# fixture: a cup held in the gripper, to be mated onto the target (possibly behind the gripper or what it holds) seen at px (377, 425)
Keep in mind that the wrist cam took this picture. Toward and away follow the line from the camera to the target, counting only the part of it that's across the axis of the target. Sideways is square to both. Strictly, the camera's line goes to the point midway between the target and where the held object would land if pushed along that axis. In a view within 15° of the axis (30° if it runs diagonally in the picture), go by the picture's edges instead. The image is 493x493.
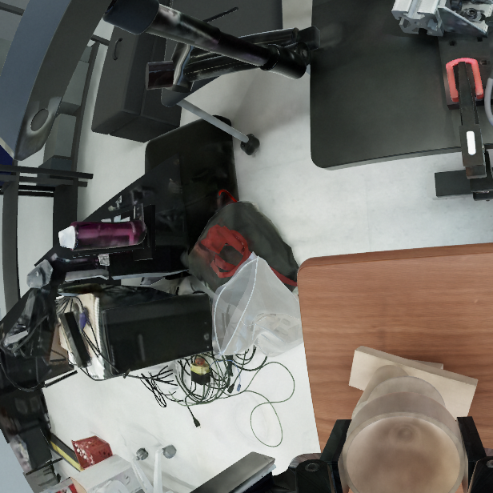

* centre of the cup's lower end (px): (405, 412)
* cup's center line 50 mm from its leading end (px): (403, 458)
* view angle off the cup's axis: 21°
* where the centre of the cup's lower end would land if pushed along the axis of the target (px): (408, 408)
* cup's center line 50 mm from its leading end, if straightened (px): (371, 462)

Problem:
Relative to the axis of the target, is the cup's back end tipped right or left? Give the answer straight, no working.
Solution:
right

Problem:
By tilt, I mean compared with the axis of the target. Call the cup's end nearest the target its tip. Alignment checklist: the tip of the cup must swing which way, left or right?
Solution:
right

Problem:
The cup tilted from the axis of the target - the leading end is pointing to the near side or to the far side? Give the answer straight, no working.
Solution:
far side

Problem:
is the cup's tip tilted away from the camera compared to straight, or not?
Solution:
yes

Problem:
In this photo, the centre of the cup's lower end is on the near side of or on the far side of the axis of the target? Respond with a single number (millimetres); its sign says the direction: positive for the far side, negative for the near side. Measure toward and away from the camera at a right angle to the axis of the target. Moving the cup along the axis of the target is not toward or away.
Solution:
-21

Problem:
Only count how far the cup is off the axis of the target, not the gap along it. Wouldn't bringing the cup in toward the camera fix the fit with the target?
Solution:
No
